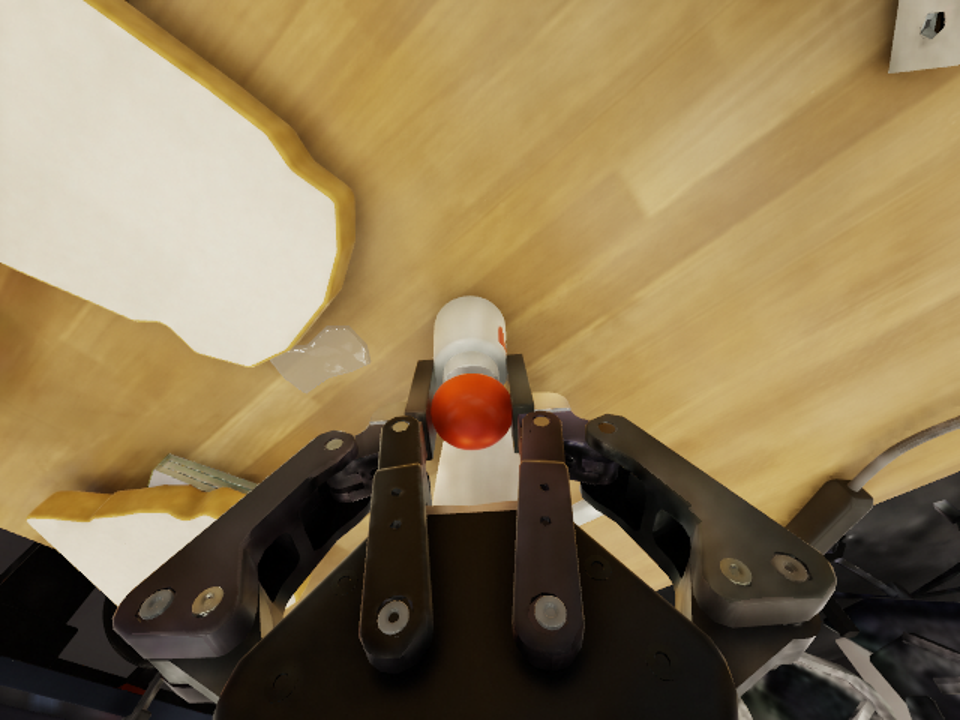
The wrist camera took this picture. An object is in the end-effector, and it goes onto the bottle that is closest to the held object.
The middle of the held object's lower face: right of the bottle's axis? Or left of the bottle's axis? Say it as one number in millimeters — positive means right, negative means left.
0

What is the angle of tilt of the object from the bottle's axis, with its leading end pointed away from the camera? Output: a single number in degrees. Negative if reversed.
4

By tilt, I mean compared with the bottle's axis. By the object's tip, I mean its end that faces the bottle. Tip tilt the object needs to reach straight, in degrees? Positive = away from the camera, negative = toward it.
-4°

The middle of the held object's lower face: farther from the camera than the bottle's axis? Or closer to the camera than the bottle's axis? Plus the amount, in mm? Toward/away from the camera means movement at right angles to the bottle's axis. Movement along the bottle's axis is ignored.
farther, 3 mm

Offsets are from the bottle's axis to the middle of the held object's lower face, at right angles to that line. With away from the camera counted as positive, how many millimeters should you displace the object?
-3 mm
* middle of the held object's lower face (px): (472, 407)
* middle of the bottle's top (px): (471, 389)
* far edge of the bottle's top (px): (472, 412)
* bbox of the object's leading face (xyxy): [431, 372, 512, 439]
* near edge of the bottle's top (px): (470, 364)
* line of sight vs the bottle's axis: 36 deg
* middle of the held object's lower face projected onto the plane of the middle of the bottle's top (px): (471, 396)
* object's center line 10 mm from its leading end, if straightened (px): (472, 425)
